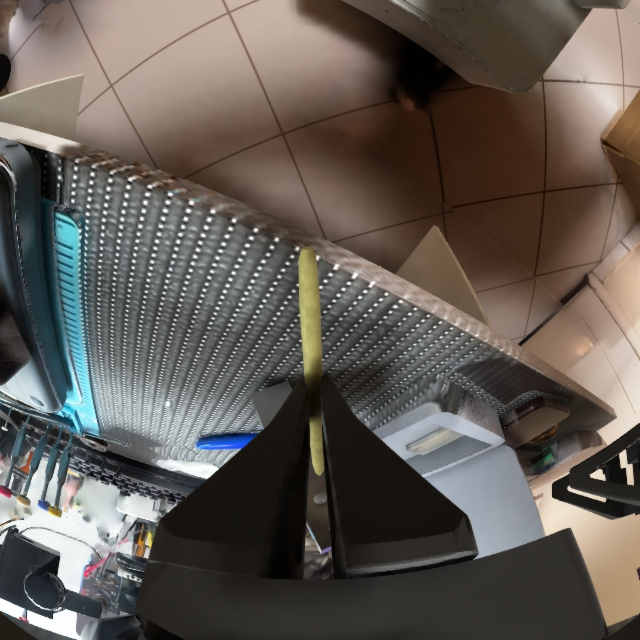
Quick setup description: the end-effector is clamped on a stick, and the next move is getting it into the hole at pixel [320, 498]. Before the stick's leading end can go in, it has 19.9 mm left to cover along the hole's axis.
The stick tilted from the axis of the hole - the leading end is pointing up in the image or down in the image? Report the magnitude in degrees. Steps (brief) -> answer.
Leading end at (319, 474)
50 mm back along its center line: (314, 399)
If it were straight, that would be at (319, 431)
The difference has a component of 34.0 px up in the image
At about 2.55 px/mm, that's 34.0 / 2.55 = 13.3 mm
Its tail end leans asin(13.3 / 50) = 15° that way, so its leading end points down in the image
Final answer: 15 degrees down
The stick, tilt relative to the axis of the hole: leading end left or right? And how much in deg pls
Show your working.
Leading end at (319, 474)
50 mm back along its center line: (314, 399)
If it were straight, that would be at (319, 431)
The difference has a component of 4.4 px left
At about 2.92 px/mm, that's 4.4 / 2.92 = 1.5 mm
Its tail end leans asin(1.5 / 50) = 2° that way, so its leading end points right
Final answer: 2 degrees right
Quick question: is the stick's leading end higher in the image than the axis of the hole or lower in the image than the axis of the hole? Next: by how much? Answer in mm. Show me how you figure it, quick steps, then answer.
Leading end at (319, 474), hole at (320, 498)
Gap along the axis ≈ 19.9 mm
Pushed straight in, it lands at (319, 485)
Its miss has a component of 13.4 px up in the image
Scale that way ≈ 1.79 px/mm
Offset = 13.4 / 1.79 = 7.5 mm
Final answer: 7.5 mm higher
